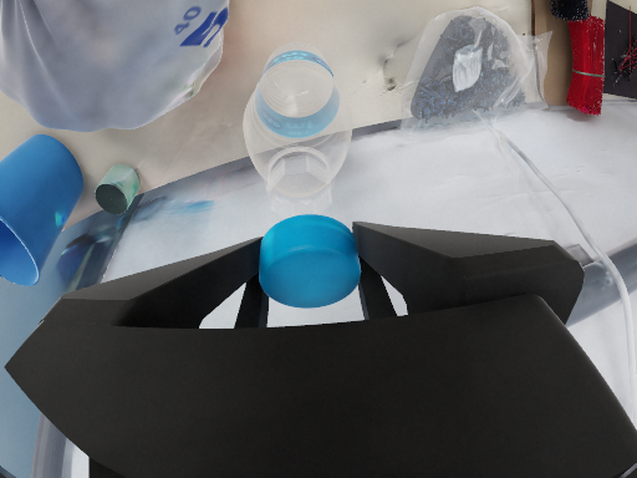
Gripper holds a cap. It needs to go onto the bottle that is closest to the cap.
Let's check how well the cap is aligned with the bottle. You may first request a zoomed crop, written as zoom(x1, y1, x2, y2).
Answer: zoom(210, 130, 390, 310)
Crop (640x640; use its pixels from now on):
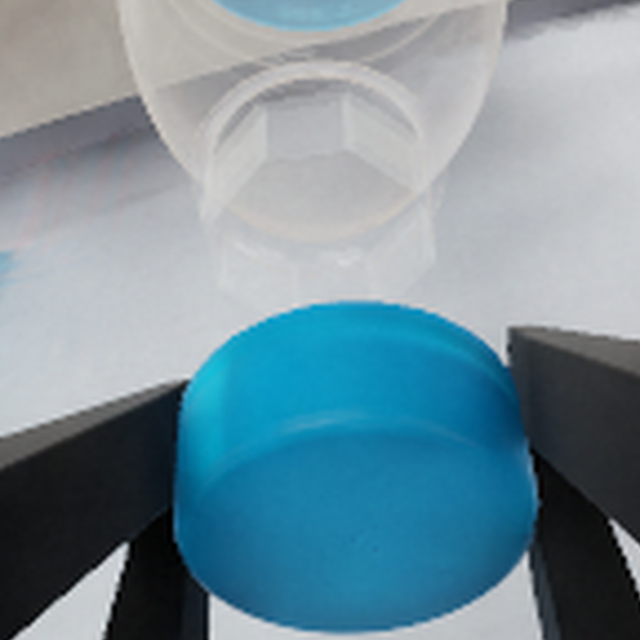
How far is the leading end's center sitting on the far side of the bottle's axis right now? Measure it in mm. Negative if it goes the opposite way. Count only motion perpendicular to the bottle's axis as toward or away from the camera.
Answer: 2.8
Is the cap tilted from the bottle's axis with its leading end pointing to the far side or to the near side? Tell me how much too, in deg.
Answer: Far side, 1°
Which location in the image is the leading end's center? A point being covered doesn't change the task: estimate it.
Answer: (350, 427)
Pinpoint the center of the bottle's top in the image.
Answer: (320, 239)
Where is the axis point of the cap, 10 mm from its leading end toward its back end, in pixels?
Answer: (355, 508)
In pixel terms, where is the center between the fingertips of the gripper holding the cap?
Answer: (354, 413)
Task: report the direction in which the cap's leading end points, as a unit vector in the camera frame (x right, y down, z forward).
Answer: [-0.07, -0.71, 0.71]
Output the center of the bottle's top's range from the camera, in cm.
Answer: 11.9 cm
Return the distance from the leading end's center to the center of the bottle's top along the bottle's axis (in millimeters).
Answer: 26.2 mm
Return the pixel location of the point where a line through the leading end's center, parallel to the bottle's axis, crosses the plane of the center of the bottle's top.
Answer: (340, 258)
